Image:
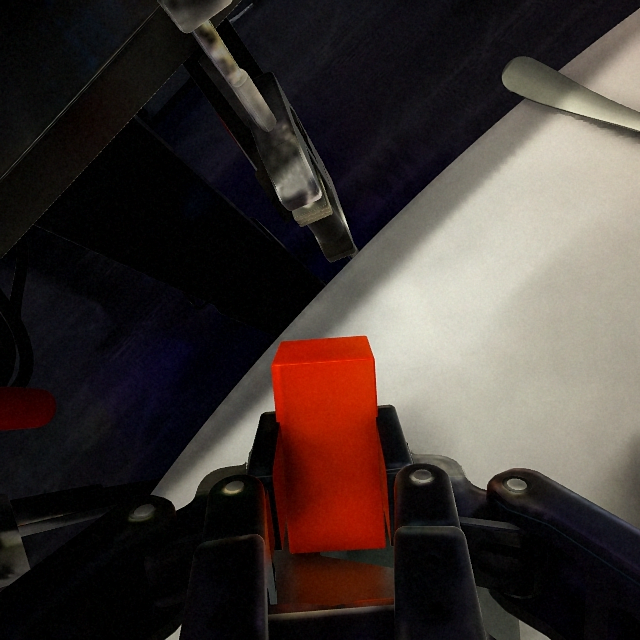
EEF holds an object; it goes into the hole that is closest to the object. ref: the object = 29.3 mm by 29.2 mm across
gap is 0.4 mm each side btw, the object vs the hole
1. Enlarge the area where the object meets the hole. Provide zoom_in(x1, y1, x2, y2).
zoom_in(90, 250, 480, 640)
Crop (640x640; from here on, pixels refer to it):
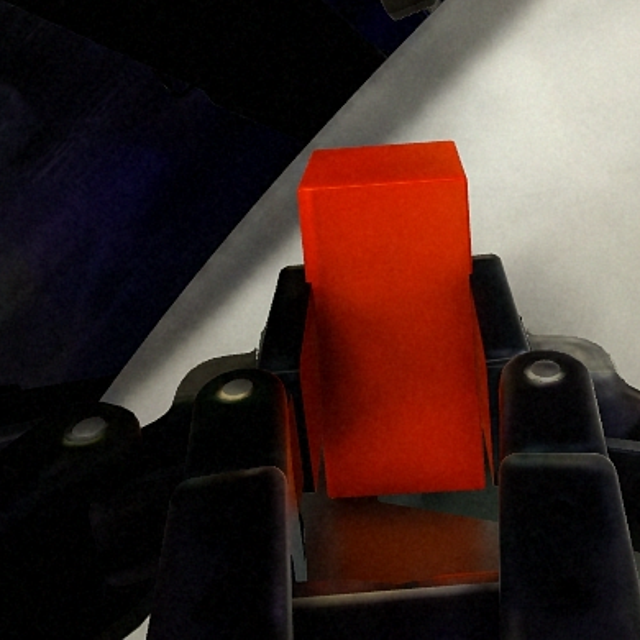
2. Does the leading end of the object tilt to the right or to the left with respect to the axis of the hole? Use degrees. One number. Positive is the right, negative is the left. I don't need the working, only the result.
+1
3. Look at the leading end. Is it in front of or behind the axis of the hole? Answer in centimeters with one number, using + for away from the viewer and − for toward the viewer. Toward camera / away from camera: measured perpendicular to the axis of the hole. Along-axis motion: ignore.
+0.20
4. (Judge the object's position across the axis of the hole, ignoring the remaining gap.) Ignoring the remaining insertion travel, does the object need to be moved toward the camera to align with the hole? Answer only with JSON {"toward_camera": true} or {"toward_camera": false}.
{"toward_camera": true}
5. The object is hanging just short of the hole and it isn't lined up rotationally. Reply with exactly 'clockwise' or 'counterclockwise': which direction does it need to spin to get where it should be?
clockwise
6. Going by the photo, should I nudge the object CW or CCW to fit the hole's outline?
Nudge it 17° CW.
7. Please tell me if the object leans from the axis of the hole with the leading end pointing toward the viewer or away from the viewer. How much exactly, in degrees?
toward, 4°
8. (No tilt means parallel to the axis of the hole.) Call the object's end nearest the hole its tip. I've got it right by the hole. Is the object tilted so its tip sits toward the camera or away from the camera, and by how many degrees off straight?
Tip toward the camera, 4°
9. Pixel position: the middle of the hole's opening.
(471, 460)
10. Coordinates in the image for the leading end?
(405, 448)
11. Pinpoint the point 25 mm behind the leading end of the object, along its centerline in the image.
(396, 332)
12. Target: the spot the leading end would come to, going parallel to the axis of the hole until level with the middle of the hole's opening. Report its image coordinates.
(405, 456)
